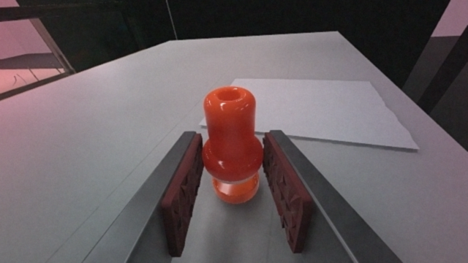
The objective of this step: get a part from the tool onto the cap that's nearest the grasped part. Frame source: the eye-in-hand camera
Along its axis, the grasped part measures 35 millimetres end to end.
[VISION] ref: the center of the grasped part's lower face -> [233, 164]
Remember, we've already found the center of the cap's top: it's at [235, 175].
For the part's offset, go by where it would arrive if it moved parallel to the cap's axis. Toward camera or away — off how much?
6 mm toward the camera.
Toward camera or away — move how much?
6 mm away from the camera.
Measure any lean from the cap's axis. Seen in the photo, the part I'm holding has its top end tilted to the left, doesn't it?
No
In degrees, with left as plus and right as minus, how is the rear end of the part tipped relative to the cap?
-3°
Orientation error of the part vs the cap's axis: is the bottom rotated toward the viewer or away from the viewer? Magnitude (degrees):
Away, 2 degrees
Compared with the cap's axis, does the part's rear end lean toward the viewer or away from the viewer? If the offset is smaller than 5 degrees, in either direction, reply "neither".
neither
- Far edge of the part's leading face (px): [231, 148]
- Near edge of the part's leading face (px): [236, 185]
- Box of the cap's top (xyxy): [211, 157, 258, 196]
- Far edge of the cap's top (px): [232, 158]
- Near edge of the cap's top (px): [238, 196]
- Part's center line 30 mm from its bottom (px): [229, 108]
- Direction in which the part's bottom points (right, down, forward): [0.04, 0.78, 0.63]
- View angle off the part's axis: 40 degrees
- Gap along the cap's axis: 1.5 cm
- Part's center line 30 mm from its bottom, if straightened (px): [225, 107]
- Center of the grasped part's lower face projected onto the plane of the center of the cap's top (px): [236, 184]
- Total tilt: 3 degrees
